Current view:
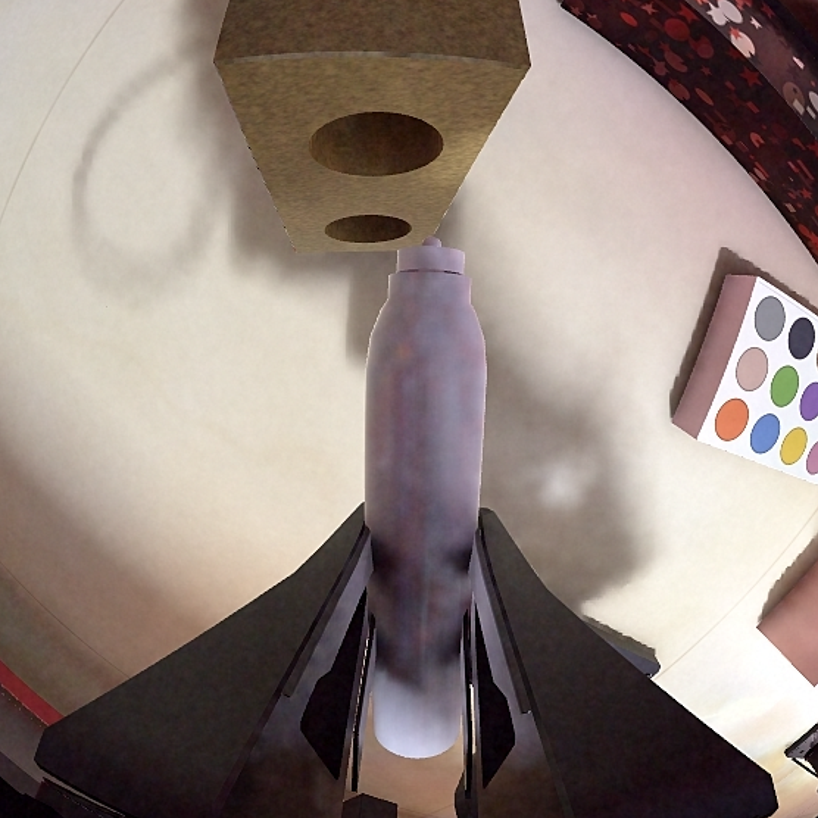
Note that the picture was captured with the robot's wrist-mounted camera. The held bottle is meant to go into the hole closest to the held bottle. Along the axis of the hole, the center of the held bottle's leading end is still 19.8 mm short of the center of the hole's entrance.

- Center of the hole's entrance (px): (376, 148)
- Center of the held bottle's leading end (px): (431, 236)
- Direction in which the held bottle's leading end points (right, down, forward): [0.04, -1.00, -0.09]
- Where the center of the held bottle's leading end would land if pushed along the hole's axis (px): (428, 146)
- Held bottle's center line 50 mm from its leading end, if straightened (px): (443, 499)

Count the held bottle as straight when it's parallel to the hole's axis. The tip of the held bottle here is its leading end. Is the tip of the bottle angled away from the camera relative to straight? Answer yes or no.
no

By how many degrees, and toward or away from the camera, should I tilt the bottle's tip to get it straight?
5.7 degrees, away from the camera.

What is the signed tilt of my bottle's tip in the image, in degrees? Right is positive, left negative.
4.4°

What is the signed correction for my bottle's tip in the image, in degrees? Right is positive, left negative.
-4.4°

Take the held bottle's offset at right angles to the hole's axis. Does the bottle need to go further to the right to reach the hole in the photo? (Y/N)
N

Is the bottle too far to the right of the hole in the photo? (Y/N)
Y
